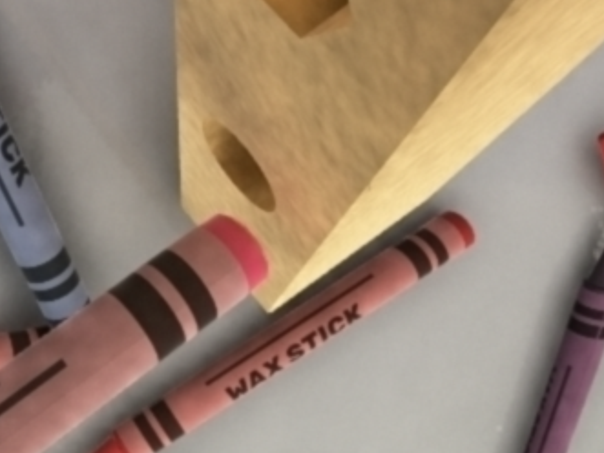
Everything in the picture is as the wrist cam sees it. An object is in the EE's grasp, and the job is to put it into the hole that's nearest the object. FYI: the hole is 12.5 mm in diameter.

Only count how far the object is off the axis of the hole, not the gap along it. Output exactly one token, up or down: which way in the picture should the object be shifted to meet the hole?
up
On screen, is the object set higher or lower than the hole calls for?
lower
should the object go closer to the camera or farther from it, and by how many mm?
farther from the camera, 6.7 mm
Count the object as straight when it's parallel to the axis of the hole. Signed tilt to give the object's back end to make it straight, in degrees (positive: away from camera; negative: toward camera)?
+11°
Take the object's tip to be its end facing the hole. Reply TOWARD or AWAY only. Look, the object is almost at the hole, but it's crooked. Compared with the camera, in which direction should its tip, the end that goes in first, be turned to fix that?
TOWARD
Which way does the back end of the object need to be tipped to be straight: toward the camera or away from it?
The back end needs to be tipped away from the camera.
